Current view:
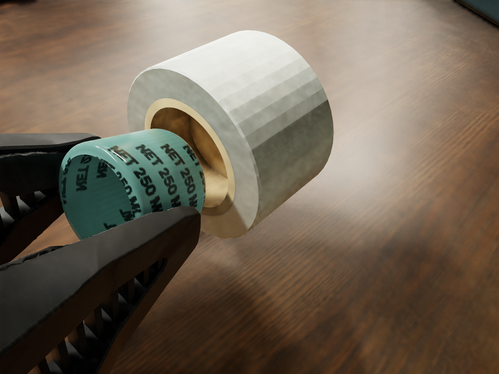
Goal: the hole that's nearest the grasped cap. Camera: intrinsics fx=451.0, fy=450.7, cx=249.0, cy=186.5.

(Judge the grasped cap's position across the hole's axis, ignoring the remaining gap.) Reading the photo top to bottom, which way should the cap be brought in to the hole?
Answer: Toward the top
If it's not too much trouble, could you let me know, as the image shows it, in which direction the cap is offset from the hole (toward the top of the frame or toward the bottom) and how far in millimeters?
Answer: Toward the bottom of the frame, 1.9 mm
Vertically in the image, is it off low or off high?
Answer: Low
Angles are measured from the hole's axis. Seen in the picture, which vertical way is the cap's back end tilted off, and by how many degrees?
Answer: Up, 8°
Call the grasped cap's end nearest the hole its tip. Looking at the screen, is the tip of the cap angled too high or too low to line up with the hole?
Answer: Too low
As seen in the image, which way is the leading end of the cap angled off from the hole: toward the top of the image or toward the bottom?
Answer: bottom
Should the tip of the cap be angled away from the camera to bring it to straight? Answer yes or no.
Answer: no
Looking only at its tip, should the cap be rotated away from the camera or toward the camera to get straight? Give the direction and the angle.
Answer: Toward the camera, 16°
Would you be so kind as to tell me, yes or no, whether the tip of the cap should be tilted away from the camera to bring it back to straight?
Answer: No
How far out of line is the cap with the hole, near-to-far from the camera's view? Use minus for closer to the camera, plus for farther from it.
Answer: +4.0 mm
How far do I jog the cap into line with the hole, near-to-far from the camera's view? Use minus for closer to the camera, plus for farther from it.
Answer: -4.0 mm
